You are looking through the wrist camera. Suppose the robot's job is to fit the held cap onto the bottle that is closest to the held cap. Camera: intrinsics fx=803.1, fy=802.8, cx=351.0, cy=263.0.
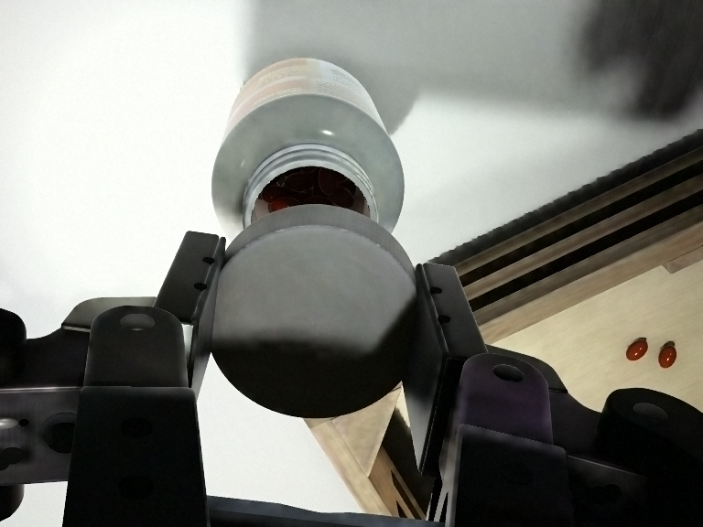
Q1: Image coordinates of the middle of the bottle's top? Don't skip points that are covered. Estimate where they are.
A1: [311, 223]
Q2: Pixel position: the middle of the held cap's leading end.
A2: [315, 301]
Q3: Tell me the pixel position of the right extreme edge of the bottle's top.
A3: [377, 218]
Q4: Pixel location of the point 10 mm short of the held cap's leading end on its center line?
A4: [314, 325]
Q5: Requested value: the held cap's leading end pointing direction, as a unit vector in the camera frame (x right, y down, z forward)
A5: [-0.02, -0.40, 0.92]
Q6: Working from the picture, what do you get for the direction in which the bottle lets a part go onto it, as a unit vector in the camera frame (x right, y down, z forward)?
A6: [-0.08, -0.40, 0.91]
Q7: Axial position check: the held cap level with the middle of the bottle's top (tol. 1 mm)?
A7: No
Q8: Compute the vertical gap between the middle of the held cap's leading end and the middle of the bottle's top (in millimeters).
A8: 57
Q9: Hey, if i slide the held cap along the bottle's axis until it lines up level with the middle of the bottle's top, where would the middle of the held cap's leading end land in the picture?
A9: [308, 204]
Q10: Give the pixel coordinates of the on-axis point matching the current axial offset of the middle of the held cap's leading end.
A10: [319, 326]
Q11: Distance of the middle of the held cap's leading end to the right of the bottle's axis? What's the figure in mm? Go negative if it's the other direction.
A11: 0
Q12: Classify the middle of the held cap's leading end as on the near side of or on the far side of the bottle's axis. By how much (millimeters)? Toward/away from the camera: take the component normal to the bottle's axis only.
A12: 5 mm to the near side
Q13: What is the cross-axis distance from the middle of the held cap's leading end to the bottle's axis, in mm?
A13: 6
